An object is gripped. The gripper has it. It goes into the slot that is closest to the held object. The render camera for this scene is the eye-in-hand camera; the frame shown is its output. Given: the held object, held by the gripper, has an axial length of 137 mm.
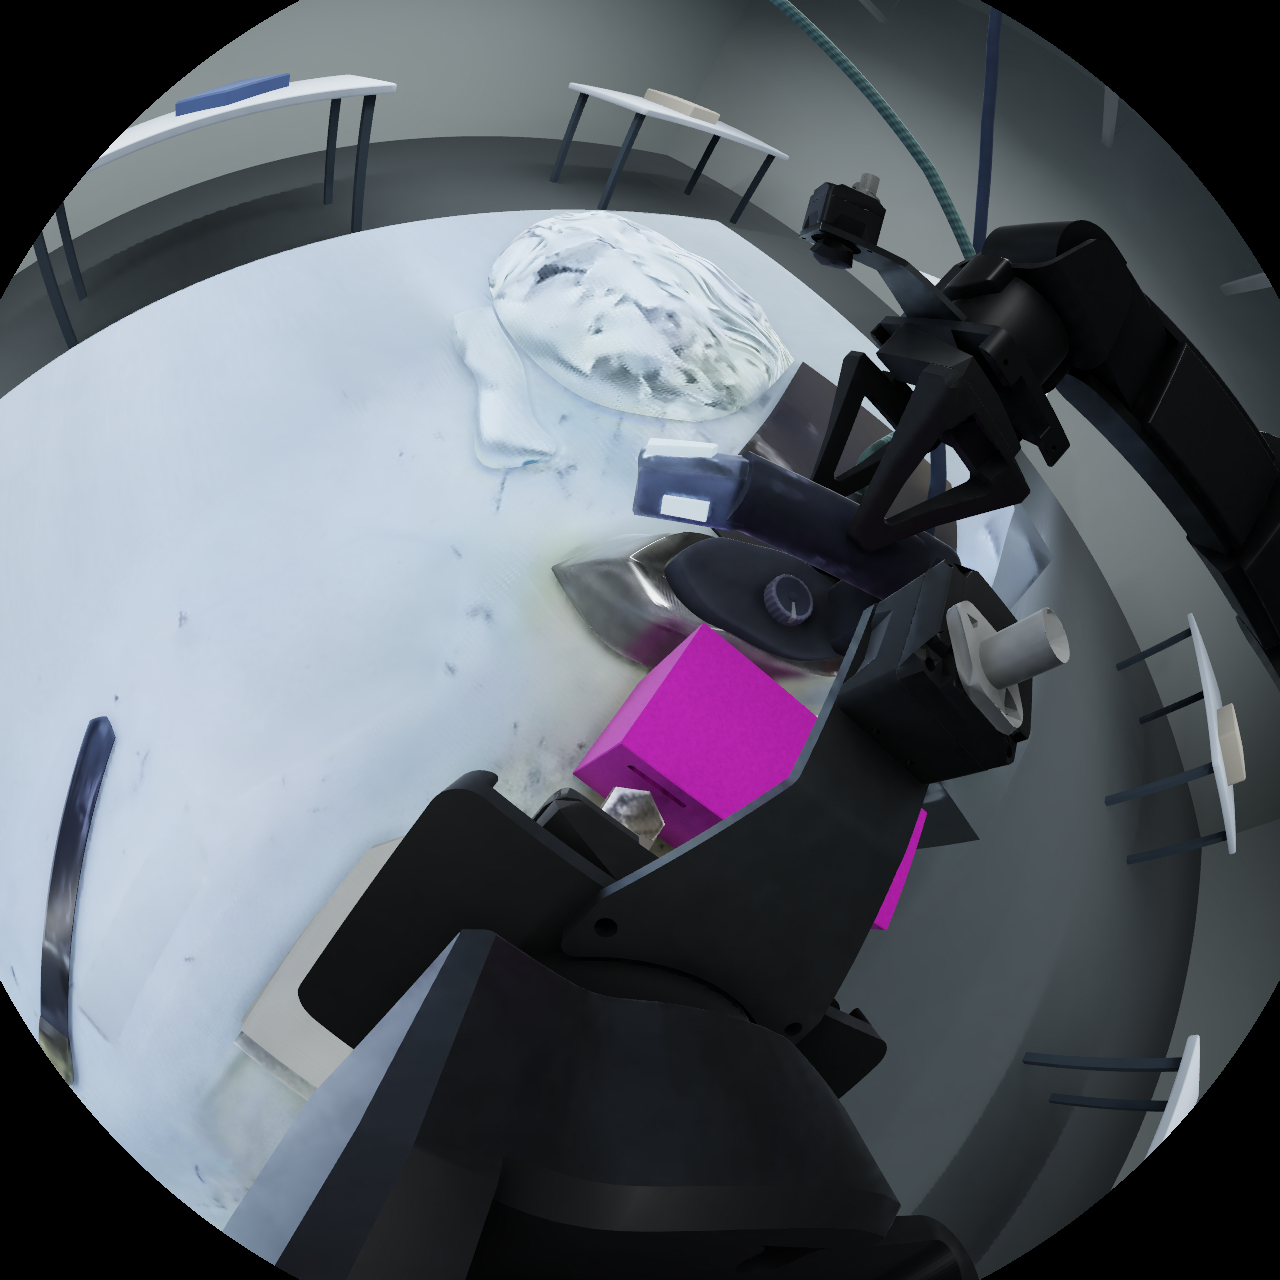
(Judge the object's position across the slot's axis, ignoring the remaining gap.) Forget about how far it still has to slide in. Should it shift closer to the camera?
Yes

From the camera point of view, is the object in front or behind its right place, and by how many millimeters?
Behind, 5.5 mm

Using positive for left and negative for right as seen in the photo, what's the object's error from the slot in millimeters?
+1.9 mm

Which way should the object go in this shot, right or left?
It should go right.

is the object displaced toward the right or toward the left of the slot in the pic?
toward the left

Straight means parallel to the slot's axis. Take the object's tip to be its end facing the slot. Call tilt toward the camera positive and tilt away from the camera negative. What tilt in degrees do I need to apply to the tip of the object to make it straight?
+3°

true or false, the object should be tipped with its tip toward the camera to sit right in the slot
true
